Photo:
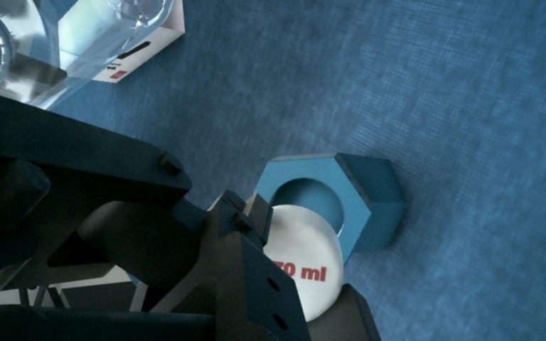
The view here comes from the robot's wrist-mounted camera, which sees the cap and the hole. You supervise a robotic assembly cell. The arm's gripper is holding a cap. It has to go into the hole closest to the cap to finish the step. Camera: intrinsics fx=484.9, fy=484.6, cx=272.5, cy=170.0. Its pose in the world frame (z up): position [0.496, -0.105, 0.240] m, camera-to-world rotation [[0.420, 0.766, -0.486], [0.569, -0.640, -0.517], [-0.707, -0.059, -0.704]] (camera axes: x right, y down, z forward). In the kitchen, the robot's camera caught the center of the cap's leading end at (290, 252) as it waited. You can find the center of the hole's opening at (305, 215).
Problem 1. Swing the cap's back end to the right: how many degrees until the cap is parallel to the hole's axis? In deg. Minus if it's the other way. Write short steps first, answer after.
Leading end at (290, 252)
10 mm back along its center line: (288, 265)
If it were straight, that would be at (285, 261)
The difference has a component of 3.0 px to the right
At about 3.32 px/mm, that's 3.0 / 3.32 = 0.9 mm
Its back end leans asin(0.9 / 10) = 5° that way, so its leading end points to the left
Final answer: -5

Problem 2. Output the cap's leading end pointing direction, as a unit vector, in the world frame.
[-0.61, -0.30, -0.73]

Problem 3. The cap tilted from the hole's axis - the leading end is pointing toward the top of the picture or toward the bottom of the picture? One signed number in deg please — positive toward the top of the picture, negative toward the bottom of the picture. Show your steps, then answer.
Leading end at (290, 252)
10 mm back along its center line: (288, 265)
If it were straight, that would be at (285, 261)
The difference has a component of 4.0 px toward the bottom of the picture
At about 3.27 px/mm, that's 4.0 / 3.27 = 1.2 mm
Its back end leans asin(1.2 / 10) = 7° that way, so its leading end points toward the top of the picture
Final answer: 7

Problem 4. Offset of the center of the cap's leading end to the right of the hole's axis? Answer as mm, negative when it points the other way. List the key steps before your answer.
Leading end at (290, 252), hole at (305, 215)
Gap along the axis ≈ 65.8 mm
Pushed straight in, it lands at (311, 212)
Its miss has a component of 6.4 px to the right
Scale that way ≈ 2.21 px/mm
Offset = 6.4 / 2.21 = 2.9 mm
Final answer: 2.9

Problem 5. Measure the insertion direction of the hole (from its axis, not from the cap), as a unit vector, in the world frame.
[-0.48, -0.34, -0.81]

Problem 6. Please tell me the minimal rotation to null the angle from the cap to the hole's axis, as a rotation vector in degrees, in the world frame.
[0, -8, 3]

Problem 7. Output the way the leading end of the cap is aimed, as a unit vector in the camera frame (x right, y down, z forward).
[0.09, -0.23, 0.97]

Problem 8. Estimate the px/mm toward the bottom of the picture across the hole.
2.2
